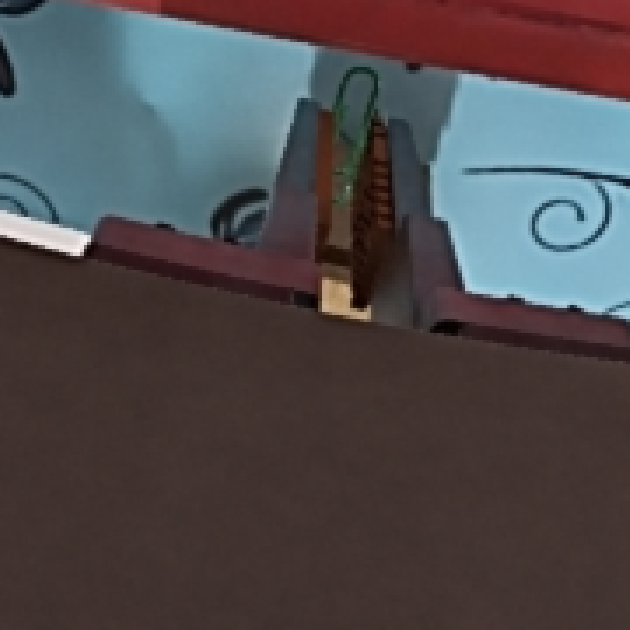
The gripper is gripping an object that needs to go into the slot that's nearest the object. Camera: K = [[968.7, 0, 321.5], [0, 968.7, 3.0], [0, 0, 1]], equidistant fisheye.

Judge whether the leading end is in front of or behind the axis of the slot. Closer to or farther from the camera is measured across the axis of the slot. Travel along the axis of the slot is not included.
In front

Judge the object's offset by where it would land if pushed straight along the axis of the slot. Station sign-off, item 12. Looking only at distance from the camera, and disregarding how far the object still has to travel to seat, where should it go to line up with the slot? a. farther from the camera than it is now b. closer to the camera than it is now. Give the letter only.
a

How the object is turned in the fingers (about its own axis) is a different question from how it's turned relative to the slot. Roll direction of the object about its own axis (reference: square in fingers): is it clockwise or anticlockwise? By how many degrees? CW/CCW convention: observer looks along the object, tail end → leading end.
Hard to tell from this view: probably between 13° clockwise and 20° anticlockwise. A closer look or another angle would help.

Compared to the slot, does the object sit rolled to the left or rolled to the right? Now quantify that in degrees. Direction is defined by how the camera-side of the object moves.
Can't tell exactly from this view: probably between 11° left and 23° right. A closer look or another angle would help.

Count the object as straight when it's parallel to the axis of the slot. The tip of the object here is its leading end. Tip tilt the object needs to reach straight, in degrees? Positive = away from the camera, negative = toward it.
+6°

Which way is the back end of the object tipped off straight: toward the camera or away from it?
The back end is tipped away from the camera.

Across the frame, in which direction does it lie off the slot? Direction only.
left

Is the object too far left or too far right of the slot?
left

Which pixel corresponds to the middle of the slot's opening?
(337, 255)

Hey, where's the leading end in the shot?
(325, 204)

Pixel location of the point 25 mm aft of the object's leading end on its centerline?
(363, 89)

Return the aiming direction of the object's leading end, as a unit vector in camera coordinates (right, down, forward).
[-0.27, 0.90, 0.34]

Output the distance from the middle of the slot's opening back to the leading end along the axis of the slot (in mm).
17.1 mm

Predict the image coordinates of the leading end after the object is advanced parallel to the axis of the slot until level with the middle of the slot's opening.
(302, 268)

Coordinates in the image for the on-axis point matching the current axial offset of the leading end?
(361, 192)
